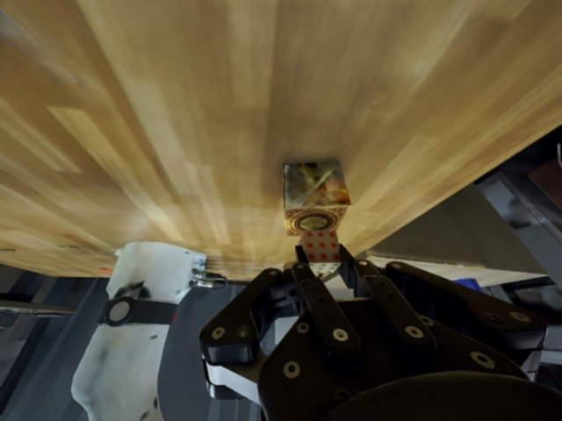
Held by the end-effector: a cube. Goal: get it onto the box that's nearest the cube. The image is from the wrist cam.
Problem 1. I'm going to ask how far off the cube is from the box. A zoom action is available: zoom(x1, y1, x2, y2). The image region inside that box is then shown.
zoom(260, 190, 380, 310)
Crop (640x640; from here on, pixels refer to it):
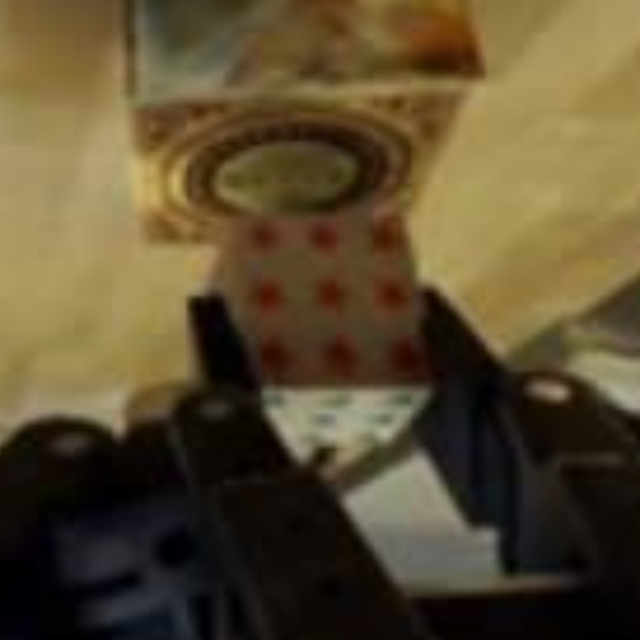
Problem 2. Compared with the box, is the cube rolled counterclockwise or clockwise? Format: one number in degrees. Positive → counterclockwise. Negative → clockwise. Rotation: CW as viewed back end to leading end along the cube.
-7
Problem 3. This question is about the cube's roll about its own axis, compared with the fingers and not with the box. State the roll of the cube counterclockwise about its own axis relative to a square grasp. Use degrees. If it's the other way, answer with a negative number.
-7
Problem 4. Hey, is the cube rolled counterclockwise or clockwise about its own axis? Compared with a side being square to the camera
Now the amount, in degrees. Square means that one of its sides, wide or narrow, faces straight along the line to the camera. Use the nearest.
16° clockwise
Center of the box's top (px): [284, 177]
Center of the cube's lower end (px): [298, 251]
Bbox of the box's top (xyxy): [125, 80, 479, 249]
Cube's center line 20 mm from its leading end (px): [313, 359]
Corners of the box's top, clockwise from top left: [125, 97], [479, 80], [406, 239], [139, 249]
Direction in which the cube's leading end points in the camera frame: [-0.02, -0.82, 0.57]
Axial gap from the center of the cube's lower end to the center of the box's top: 15 mm
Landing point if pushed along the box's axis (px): [288, 177]
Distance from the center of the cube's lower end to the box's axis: 1 mm
